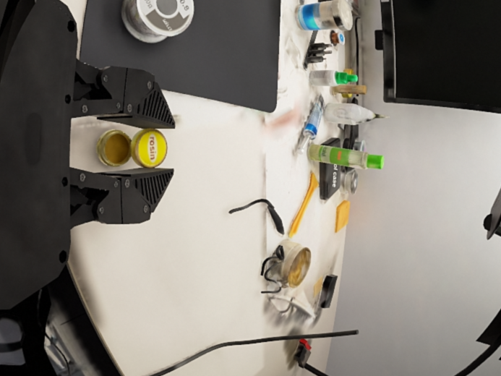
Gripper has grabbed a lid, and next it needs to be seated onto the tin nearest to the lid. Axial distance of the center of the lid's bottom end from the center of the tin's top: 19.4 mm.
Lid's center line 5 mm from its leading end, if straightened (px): (150, 148)

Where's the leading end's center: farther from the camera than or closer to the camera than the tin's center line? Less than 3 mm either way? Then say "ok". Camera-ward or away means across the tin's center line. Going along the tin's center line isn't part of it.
Farther

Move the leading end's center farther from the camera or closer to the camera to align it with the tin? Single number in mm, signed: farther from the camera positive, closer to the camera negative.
-15.2
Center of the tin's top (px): (118, 148)

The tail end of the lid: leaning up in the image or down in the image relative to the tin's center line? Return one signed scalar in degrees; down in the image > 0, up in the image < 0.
-4
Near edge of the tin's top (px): (103, 146)
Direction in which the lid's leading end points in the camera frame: [-0.83, -0.07, 0.56]
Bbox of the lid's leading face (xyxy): [130, 128, 162, 167]
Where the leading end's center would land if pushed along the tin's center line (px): (135, 146)
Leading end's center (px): (146, 148)
